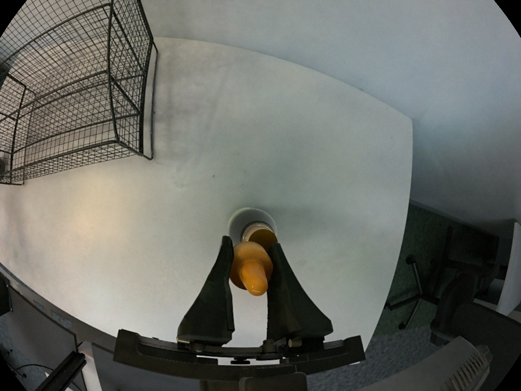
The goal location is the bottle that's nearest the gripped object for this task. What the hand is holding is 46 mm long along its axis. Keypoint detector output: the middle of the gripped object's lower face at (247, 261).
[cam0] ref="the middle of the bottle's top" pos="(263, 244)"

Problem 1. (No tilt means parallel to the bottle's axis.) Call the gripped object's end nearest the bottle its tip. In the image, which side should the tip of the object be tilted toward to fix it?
Right
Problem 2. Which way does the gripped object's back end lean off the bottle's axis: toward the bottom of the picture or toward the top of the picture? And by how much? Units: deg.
5 degrees down
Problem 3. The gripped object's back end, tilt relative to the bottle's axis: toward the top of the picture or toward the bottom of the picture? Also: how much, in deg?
5 degrees down
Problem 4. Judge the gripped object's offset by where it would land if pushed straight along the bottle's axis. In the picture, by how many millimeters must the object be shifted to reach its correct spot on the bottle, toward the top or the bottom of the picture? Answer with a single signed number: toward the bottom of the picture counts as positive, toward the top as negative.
-8.8 mm
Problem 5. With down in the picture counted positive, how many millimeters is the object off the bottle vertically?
8.8 mm
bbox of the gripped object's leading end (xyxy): [225, 241, 267, 279]
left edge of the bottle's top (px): (247, 244)
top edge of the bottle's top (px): (263, 228)
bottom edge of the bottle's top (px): (263, 258)
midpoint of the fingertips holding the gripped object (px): (249, 246)
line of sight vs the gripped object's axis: 22 degrees
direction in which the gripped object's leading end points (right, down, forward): [-0.20, -0.04, 0.98]
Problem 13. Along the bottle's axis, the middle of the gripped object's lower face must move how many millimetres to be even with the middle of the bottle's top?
Hard to tell from nearly end-on: roughly 5 to 24 mm. A look from the side would help.
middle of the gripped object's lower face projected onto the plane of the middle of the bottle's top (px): (244, 254)
